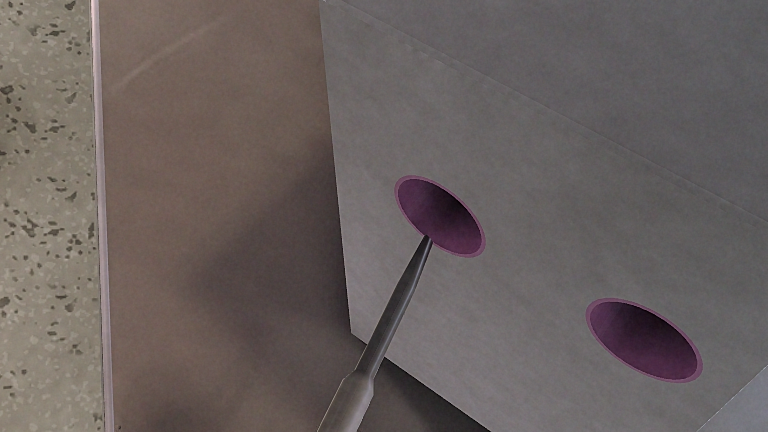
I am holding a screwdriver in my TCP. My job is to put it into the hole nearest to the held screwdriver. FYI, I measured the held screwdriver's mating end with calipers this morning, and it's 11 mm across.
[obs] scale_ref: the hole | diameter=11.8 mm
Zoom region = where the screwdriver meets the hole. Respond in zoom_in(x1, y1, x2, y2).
zoom_in(220, 112, 540, 432)
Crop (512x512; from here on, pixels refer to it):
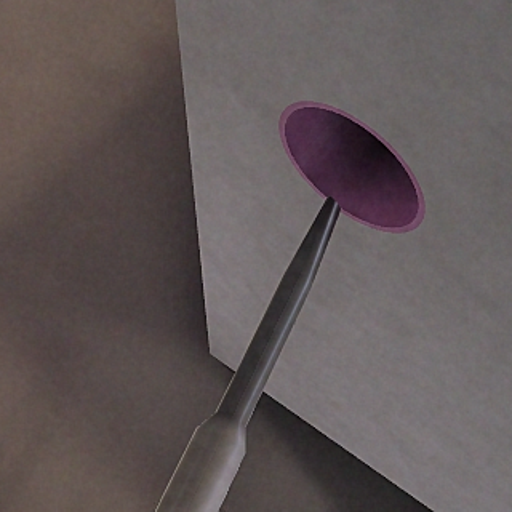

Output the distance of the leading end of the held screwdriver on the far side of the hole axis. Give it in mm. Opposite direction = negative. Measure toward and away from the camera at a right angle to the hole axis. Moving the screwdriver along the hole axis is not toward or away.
+1.5

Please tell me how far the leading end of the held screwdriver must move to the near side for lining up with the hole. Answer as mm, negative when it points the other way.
+1.5

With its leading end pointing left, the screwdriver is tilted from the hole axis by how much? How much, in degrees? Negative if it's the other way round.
+13

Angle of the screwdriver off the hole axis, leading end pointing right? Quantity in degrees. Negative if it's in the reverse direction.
-13

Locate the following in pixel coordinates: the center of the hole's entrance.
[349, 169]

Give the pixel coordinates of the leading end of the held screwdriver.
[334, 202]

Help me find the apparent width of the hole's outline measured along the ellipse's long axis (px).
162 px

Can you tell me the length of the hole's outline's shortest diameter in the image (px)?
78 px

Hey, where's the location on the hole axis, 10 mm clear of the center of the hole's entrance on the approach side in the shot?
[267, 265]

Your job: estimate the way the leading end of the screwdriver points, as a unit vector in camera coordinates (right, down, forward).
[0.41, -0.78, 0.47]

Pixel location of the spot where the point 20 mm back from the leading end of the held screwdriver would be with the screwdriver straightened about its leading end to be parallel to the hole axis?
[159, 410]

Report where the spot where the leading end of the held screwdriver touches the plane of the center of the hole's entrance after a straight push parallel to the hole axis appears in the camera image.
[351, 182]
